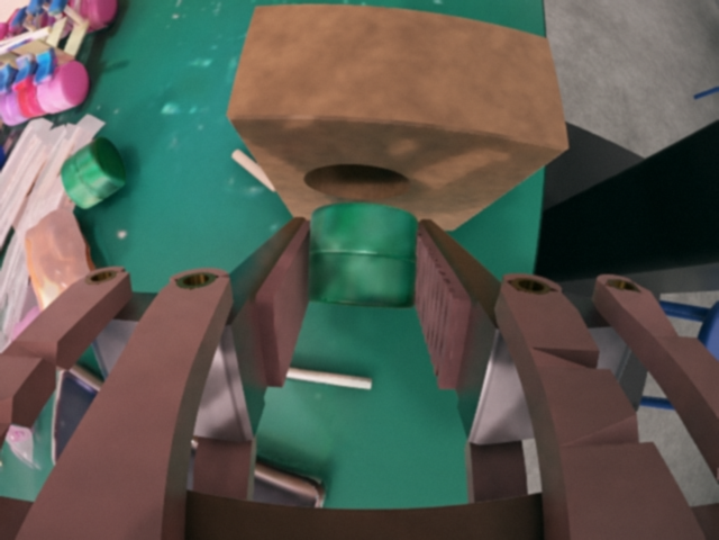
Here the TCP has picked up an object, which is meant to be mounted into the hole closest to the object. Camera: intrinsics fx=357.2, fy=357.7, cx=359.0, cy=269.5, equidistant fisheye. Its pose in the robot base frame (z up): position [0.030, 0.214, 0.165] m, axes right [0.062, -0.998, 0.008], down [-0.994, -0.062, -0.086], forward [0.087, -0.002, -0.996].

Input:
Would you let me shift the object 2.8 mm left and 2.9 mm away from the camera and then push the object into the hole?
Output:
Yes. It's already straight, so go ahead.
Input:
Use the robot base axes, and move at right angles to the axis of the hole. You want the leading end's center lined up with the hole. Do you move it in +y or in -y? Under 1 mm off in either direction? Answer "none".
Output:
+y
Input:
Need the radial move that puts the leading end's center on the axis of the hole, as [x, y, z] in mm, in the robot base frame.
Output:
[0.0, 2.8, -2.9]
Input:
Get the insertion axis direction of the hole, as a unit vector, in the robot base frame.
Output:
[1.00, 0.00, 0.00]
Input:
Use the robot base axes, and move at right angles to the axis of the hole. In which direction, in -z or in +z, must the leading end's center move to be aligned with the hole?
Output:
-z
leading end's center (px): (364, 215)
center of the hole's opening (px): (357, 184)
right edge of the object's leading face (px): (417, 219)
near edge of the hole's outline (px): (358, 163)
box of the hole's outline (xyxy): [303, 164, 412, 199]
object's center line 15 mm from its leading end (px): (361, 265)
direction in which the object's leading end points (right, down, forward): [0.07, -0.99, 0.08]
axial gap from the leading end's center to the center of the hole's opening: 10.6 mm
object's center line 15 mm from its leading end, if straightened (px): (361, 265)
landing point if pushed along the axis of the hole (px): (367, 181)
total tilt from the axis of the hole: 1 deg
